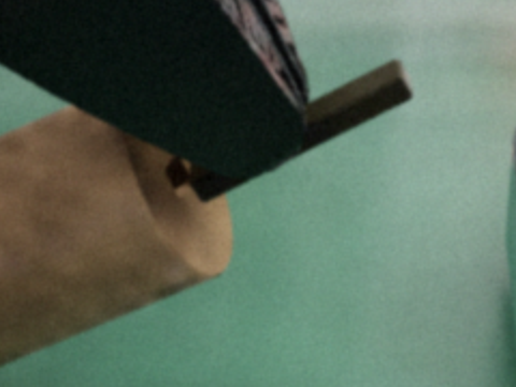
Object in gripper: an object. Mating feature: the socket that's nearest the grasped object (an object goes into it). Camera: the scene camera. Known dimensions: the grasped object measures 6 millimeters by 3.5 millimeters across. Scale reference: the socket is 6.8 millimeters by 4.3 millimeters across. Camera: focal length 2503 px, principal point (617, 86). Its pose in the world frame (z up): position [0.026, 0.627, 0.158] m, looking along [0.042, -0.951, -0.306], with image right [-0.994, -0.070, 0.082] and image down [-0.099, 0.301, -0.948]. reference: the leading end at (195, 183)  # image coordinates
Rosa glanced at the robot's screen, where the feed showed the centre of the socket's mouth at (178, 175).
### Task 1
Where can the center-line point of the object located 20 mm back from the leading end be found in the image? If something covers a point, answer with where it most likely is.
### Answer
(335, 112)

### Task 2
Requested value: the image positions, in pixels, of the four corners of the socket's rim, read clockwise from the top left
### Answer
(177, 151), (192, 180), (180, 200), (164, 171)

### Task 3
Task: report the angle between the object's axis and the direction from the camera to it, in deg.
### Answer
77 deg

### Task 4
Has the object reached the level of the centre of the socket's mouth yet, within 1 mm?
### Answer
no

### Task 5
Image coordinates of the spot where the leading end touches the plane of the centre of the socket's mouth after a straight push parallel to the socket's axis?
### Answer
(174, 192)

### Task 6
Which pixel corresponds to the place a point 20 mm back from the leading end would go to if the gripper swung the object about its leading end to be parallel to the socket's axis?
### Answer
(335, 124)

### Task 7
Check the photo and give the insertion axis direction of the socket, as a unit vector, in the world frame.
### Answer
[0.87, -0.01, -0.49]

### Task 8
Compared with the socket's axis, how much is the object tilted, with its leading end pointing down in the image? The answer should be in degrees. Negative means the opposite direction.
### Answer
4

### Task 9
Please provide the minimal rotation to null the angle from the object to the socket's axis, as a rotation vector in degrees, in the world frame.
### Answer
[-4, -2, -7]

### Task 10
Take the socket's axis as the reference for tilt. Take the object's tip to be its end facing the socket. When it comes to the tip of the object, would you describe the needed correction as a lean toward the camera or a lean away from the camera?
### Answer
Away

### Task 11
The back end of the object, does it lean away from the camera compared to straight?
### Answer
Yes

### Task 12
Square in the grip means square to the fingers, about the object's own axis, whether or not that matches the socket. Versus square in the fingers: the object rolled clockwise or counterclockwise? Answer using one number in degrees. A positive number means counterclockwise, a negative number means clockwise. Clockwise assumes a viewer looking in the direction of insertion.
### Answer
10

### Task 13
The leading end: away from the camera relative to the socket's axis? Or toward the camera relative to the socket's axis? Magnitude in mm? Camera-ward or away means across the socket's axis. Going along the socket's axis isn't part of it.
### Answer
toward, 3.7 mm

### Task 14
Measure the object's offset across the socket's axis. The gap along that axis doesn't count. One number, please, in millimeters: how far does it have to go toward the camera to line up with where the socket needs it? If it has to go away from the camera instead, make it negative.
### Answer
-3.7 mm

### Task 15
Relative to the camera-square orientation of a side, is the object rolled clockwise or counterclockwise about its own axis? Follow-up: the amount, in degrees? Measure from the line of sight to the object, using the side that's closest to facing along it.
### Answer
counterclockwise, 25 deg

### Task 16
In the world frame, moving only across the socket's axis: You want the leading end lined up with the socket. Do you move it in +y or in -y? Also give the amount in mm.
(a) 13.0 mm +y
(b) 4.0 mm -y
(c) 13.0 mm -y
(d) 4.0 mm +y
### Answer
b

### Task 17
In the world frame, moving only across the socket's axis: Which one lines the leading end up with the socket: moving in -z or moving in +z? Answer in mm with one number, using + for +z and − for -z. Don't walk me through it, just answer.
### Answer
0.8
